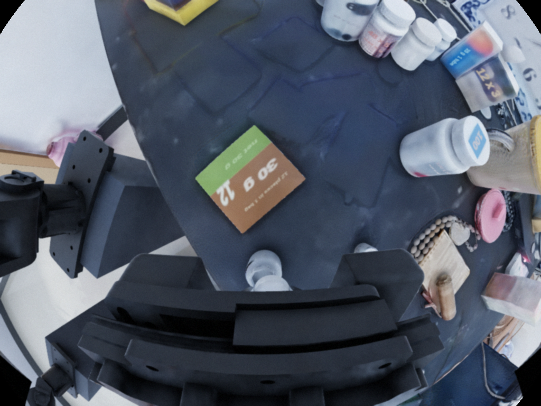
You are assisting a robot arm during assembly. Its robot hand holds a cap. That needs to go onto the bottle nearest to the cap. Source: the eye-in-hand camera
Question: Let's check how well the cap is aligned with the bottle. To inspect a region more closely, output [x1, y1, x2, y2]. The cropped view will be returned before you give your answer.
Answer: [240, 230, 340, 330]
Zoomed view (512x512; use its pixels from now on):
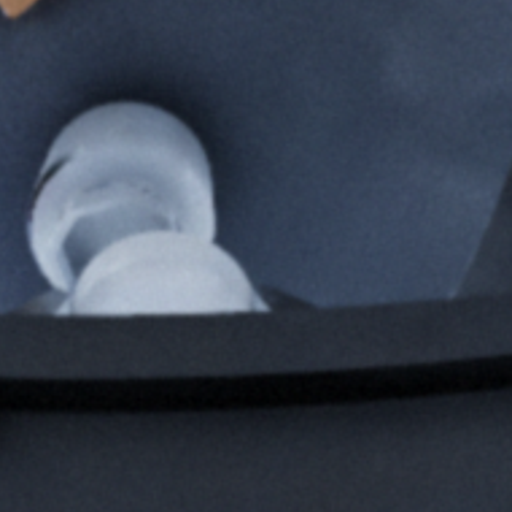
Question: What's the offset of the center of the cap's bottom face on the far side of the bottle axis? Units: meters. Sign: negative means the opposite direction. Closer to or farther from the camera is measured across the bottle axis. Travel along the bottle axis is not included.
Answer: 0.002
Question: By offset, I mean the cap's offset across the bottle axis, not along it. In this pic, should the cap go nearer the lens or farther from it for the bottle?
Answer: Nearer
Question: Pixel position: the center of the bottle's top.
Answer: (115, 261)
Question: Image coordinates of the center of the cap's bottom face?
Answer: (163, 311)
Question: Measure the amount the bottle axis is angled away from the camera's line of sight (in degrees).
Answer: 23°
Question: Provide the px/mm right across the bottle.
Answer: 6.3
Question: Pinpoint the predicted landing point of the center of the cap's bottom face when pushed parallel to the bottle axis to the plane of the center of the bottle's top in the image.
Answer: (163, 275)
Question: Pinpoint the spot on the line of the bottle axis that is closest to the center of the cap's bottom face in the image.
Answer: (112, 295)
